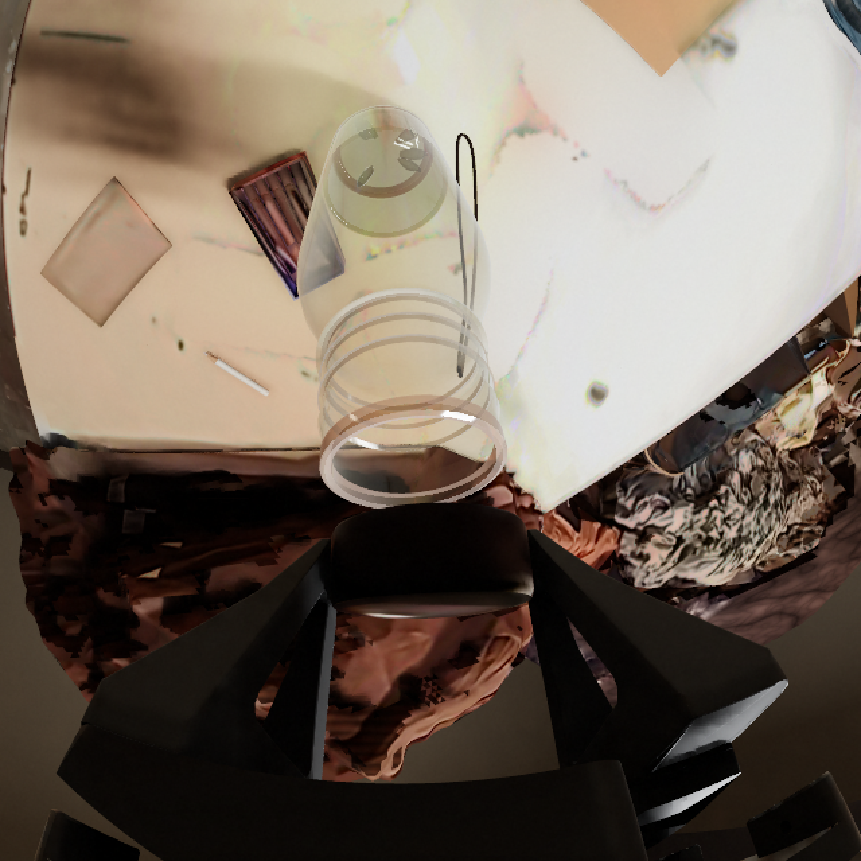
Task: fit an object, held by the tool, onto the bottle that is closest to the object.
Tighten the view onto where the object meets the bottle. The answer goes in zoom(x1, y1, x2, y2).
zoom(190, 310, 570, 690)
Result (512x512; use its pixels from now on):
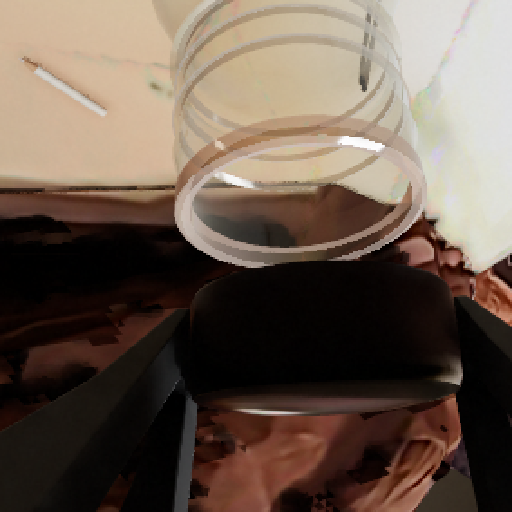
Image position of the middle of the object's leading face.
(322, 306)
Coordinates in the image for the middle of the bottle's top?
(302, 217)
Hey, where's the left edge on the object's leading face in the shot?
(194, 310)
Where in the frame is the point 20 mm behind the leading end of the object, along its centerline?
(326, 401)
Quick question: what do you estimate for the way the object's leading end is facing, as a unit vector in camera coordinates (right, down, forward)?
[-0.05, -0.85, 0.52]
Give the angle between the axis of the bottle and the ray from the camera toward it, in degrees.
60°
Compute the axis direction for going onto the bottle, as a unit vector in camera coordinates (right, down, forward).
[-0.12, -0.81, 0.58]
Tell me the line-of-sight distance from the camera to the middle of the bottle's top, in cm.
10.3 cm
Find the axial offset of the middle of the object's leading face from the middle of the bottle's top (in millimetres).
9.5 mm
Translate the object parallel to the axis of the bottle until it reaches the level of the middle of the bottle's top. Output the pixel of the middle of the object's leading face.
(316, 265)
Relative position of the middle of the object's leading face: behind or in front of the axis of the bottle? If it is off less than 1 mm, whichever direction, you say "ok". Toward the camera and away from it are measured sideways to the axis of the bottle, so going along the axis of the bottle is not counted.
Behind
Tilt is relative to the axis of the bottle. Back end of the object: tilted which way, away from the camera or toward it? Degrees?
Away from the camera, 4°
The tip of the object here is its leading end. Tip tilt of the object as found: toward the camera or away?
As found, the tip is tilted 4° toward the camera.
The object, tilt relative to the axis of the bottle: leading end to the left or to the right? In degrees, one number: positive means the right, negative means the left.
+4
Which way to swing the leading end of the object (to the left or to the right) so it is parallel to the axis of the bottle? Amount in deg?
Left, 4°
